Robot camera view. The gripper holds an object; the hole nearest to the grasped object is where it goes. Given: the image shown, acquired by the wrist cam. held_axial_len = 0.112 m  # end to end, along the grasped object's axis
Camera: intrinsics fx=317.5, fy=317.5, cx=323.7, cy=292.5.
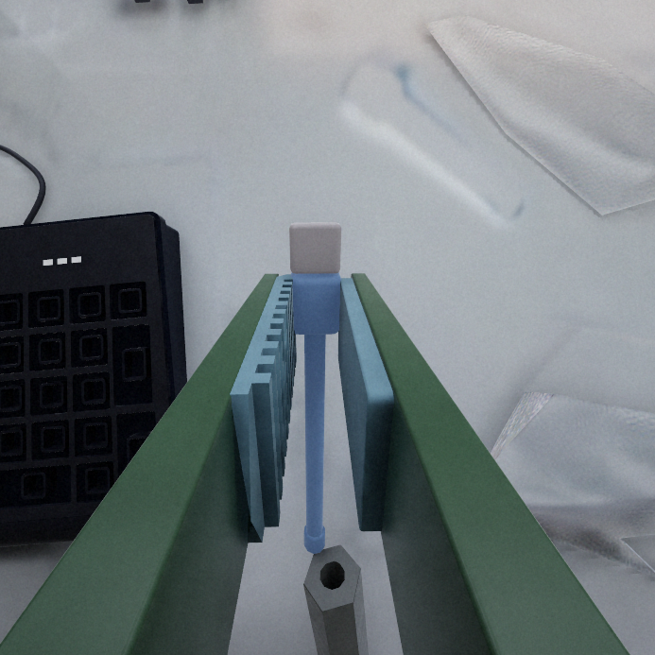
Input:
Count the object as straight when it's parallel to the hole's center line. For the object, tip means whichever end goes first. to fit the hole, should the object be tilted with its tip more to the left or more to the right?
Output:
right
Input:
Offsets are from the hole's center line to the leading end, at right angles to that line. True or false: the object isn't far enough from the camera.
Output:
False
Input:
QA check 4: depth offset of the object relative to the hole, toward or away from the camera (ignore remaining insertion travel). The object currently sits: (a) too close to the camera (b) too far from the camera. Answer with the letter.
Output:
b
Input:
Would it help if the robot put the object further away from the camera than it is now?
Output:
No
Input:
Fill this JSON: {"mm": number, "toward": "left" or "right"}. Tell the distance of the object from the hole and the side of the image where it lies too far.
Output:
{"mm": 4, "toward": "left"}
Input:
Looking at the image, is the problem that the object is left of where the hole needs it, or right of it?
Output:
It's left of it.
